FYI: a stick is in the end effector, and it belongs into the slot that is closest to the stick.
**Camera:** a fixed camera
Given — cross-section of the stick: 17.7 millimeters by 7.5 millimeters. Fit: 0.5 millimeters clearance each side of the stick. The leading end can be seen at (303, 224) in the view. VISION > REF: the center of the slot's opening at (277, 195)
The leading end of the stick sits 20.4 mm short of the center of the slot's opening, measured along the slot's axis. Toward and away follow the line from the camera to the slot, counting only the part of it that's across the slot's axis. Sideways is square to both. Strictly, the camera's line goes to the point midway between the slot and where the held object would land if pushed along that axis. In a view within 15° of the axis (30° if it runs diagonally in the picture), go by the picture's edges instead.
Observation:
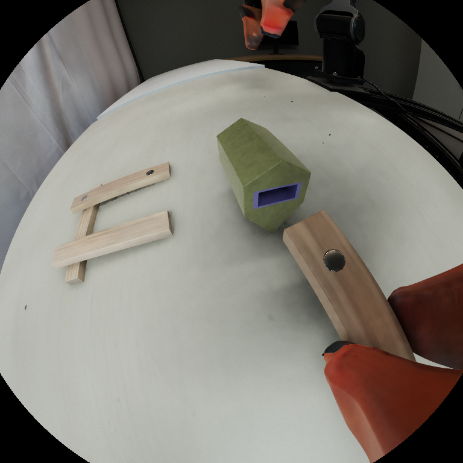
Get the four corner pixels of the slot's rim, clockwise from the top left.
(258, 192), (297, 184), (294, 197), (257, 206)

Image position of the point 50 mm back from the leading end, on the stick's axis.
(378, 345)

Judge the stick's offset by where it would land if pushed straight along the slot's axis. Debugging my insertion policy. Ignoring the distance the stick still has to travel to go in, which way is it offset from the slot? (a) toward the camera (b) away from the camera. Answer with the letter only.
a

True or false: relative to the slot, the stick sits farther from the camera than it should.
False

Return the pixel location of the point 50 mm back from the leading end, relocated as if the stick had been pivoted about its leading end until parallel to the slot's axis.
(367, 356)

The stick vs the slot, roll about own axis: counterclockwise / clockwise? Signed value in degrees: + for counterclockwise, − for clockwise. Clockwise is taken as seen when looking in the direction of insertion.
6

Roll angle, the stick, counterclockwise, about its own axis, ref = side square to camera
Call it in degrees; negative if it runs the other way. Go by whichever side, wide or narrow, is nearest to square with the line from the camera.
-27

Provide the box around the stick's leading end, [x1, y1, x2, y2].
[281, 208, 323, 239]

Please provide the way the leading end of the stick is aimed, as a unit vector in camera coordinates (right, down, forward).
[-0.38, -0.75, 0.53]

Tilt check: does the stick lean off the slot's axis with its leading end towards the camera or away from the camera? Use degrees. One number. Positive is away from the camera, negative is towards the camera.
-5

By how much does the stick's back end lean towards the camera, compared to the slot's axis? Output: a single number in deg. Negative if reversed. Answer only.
-5

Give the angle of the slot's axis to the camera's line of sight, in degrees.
51°

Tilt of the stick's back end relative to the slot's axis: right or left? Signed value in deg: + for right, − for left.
5

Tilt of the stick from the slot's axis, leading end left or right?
left

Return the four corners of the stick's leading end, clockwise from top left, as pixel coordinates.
(283, 228), (323, 208), (319, 220), (281, 239)

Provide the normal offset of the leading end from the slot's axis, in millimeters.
4.3 mm
